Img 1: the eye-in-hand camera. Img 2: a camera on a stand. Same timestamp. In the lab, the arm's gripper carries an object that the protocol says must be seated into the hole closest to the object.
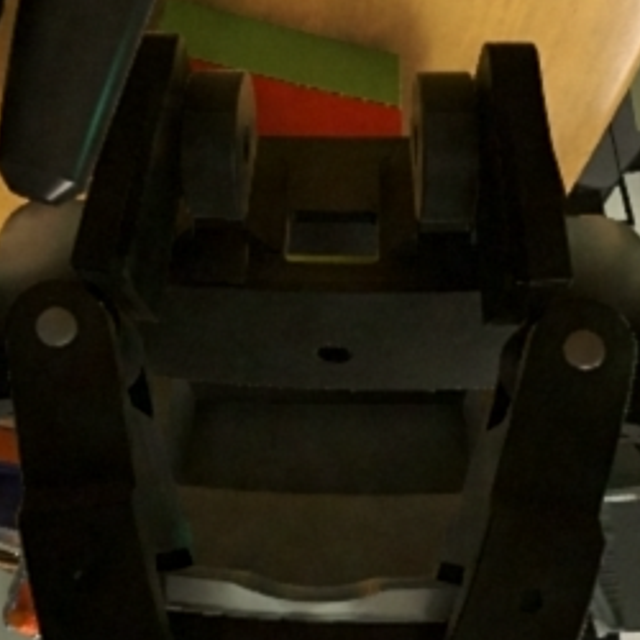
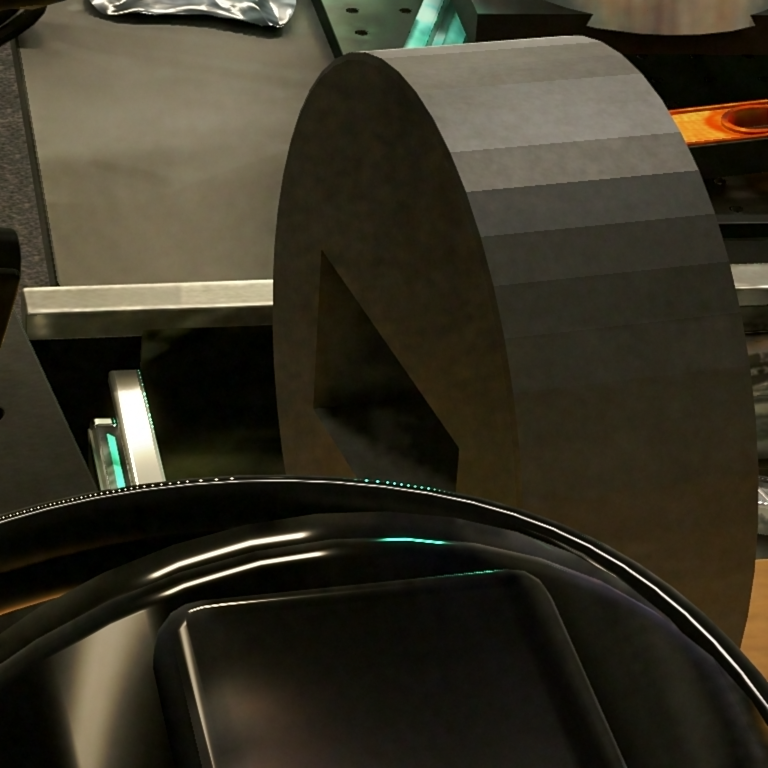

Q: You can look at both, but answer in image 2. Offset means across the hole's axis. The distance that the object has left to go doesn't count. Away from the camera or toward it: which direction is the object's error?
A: Away from the camera.

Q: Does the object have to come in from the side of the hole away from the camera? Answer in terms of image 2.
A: Yes

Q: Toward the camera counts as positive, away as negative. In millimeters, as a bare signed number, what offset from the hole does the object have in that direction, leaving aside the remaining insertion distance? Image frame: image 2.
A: -5.3

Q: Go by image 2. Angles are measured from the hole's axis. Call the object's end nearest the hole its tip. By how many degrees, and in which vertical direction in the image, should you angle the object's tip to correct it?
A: 8° down

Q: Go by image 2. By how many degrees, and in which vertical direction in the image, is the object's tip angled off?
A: 8° up

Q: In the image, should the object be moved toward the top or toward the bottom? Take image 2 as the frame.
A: Top

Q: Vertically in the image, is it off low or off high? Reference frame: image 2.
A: Low

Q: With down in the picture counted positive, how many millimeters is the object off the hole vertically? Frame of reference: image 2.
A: 2.4 mm

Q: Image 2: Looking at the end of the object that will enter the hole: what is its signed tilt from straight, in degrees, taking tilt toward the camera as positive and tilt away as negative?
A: 4°

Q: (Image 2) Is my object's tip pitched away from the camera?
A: No.

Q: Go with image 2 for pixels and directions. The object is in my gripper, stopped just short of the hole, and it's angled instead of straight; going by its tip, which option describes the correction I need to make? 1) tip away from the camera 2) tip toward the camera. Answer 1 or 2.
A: 1
